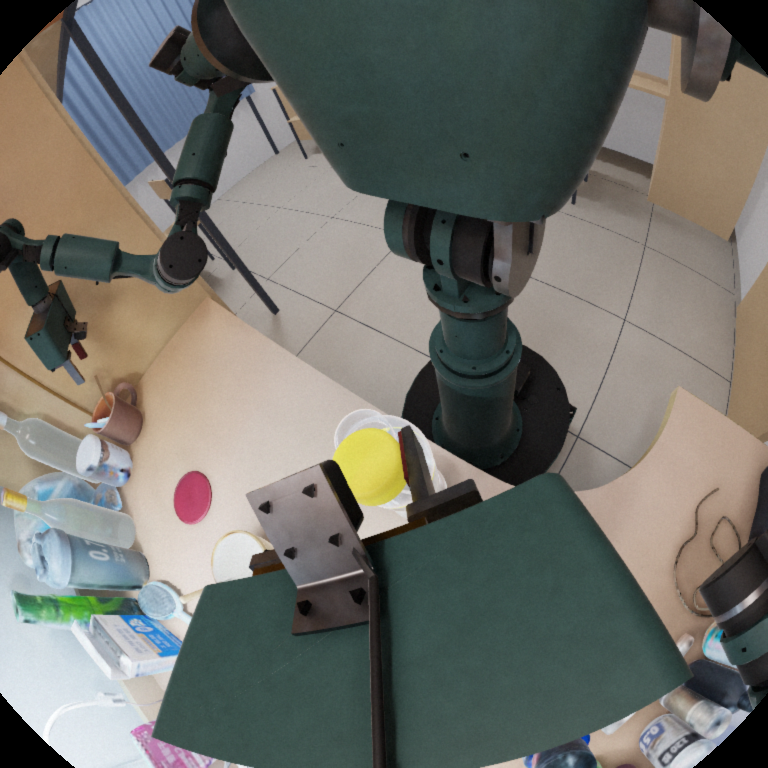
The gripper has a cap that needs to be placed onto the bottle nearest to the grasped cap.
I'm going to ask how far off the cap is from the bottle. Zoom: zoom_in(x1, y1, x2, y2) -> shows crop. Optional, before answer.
zoom_in(270, 360, 470, 560)
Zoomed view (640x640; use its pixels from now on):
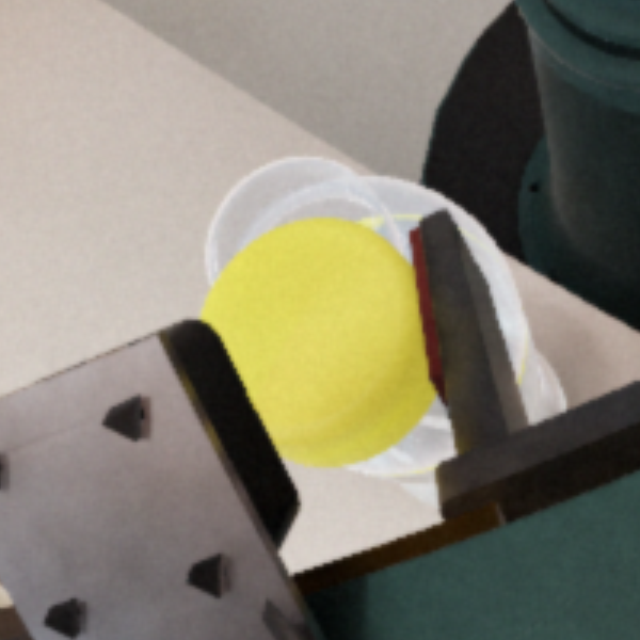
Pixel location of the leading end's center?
[338, 356]
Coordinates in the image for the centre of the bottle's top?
[293, 244]
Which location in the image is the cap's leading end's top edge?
[343, 251]
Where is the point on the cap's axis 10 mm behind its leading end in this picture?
[315, 337]
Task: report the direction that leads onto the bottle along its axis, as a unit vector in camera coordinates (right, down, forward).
[0.25, 0.45, 0.86]
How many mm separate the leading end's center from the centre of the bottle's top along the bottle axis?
11.3 mm
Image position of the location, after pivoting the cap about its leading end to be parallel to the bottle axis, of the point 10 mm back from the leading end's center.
[321, 343]
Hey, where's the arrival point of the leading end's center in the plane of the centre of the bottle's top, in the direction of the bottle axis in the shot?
[355, 369]
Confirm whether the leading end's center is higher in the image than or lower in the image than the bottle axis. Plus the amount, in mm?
25.4 mm lower
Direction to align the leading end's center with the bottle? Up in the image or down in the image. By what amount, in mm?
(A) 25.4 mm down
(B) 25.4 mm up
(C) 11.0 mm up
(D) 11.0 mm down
B
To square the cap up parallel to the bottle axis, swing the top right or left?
right
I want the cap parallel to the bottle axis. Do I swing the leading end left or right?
left
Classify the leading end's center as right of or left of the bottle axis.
right
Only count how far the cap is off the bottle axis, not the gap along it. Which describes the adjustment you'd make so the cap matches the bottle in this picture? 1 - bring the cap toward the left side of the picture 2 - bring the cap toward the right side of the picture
1
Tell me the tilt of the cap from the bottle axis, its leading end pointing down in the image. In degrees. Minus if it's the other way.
6
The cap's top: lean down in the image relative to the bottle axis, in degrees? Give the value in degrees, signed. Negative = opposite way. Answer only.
-6
